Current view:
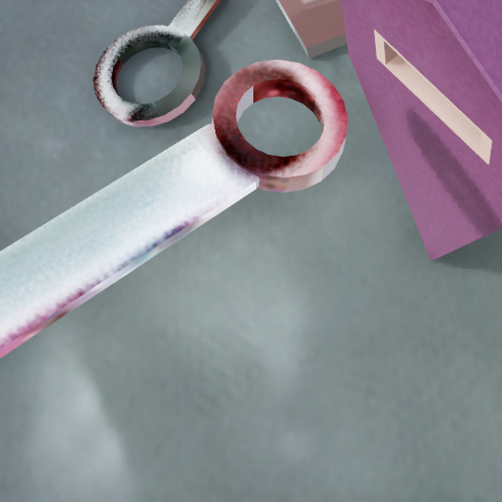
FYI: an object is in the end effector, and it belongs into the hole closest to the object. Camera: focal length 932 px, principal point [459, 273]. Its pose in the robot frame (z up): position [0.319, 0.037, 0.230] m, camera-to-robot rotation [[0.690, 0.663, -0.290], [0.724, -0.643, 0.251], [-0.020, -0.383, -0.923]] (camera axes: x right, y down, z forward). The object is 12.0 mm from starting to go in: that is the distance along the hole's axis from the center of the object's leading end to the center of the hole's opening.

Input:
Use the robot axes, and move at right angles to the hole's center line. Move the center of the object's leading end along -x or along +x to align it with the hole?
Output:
+x
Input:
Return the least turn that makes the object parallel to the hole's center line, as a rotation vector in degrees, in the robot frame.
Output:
[9, 0, 0]
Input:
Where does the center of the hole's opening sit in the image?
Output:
[431, 97]
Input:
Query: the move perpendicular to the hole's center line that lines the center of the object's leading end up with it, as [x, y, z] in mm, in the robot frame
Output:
[14.2, 0.0, 1.1]
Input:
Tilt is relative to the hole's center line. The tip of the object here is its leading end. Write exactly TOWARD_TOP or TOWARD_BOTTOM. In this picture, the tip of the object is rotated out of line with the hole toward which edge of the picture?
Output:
TOWARD_BOTTOM
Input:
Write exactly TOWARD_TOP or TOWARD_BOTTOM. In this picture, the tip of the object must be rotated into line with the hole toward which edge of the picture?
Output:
TOWARD_TOP
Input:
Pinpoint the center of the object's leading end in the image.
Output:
[331, 92]
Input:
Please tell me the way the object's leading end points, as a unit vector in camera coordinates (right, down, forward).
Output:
[0.72, -0.57, 0.39]
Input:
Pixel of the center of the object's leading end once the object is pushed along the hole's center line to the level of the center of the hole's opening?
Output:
[380, 54]
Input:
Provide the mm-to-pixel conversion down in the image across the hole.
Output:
5.6
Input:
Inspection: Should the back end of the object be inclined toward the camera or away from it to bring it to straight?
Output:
The back end should be inclined 8° away from the camera.
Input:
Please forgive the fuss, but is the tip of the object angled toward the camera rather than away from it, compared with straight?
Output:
No
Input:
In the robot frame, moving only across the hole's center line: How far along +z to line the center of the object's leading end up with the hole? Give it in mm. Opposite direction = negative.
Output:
+1
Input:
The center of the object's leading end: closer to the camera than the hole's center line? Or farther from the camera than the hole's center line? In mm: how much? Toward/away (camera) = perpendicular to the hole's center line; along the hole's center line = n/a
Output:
Farther, 8 mm
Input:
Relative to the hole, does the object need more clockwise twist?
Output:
No.
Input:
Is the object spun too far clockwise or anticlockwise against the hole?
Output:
clockwise
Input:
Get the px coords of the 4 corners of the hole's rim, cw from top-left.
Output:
[383, 40], [481, 133], [479, 153], [385, 64]
